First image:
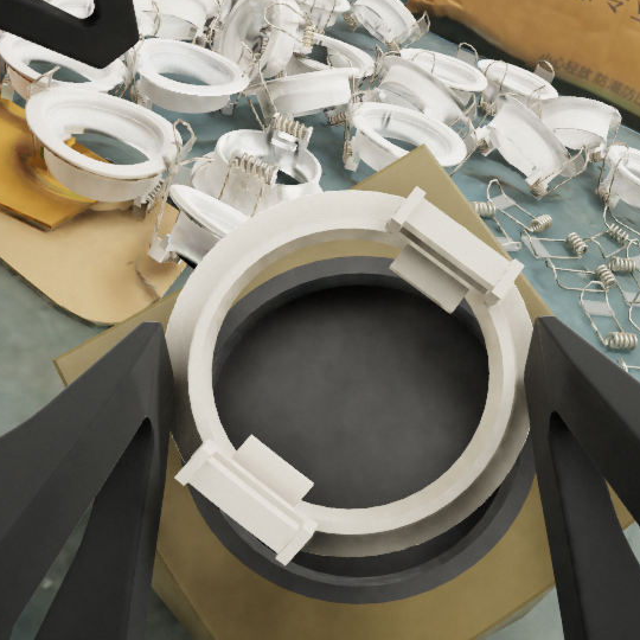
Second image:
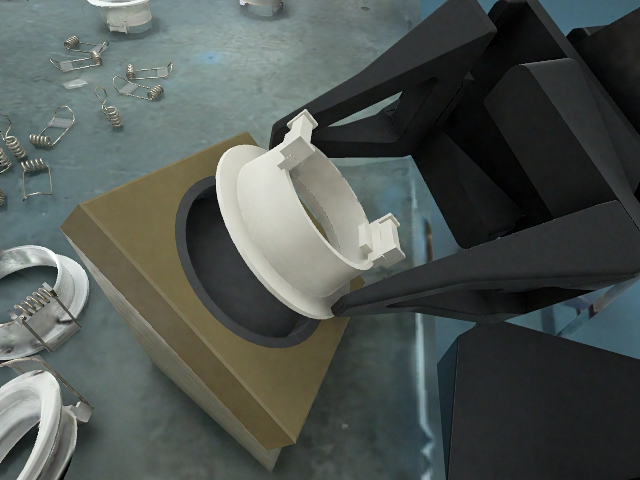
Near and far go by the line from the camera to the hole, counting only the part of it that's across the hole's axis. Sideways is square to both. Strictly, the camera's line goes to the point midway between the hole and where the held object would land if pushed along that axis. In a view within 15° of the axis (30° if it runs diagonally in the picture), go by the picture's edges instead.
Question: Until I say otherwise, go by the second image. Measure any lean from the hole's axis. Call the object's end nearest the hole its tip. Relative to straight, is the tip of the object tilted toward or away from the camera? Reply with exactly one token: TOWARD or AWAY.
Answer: TOWARD
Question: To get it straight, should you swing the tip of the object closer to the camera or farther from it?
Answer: farther
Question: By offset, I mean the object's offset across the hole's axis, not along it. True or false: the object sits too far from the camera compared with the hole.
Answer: False
